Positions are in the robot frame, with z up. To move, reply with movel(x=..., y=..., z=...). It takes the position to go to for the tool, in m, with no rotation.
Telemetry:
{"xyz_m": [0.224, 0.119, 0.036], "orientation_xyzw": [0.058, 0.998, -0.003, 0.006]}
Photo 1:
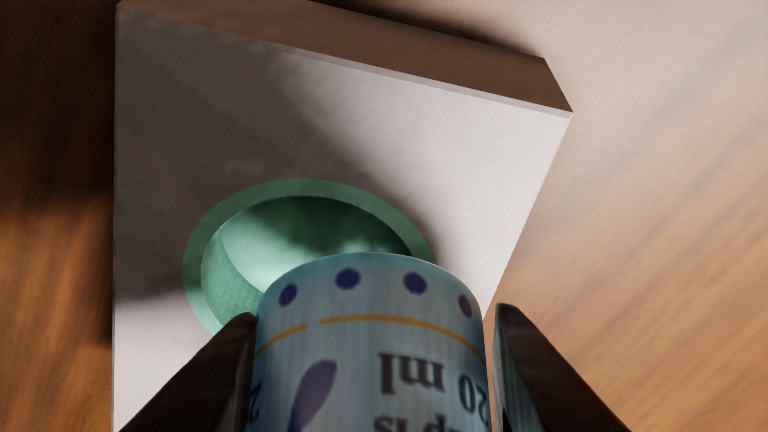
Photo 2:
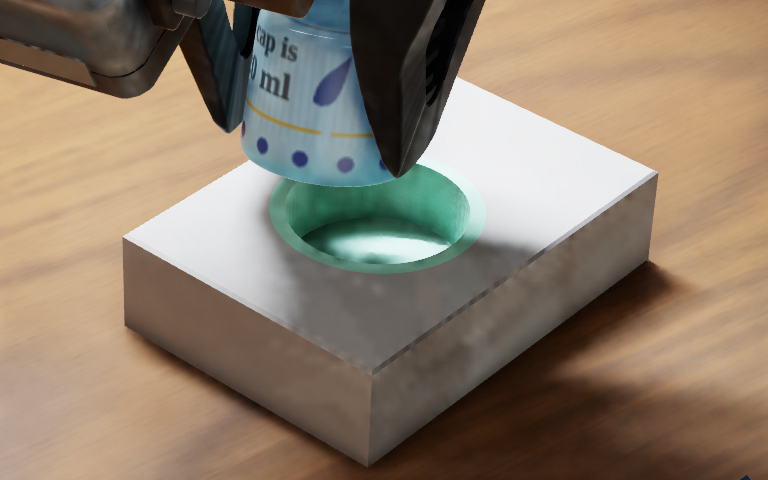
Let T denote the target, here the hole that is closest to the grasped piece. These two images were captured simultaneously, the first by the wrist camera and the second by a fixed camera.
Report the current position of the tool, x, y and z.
[0.224, 0.119, 0.036]
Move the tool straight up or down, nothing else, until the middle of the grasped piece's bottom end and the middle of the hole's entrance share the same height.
movel(x=0.224, y=0.119, z=0.025)
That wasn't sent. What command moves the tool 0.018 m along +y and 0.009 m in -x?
movel(x=0.215, y=0.137, z=0.036)
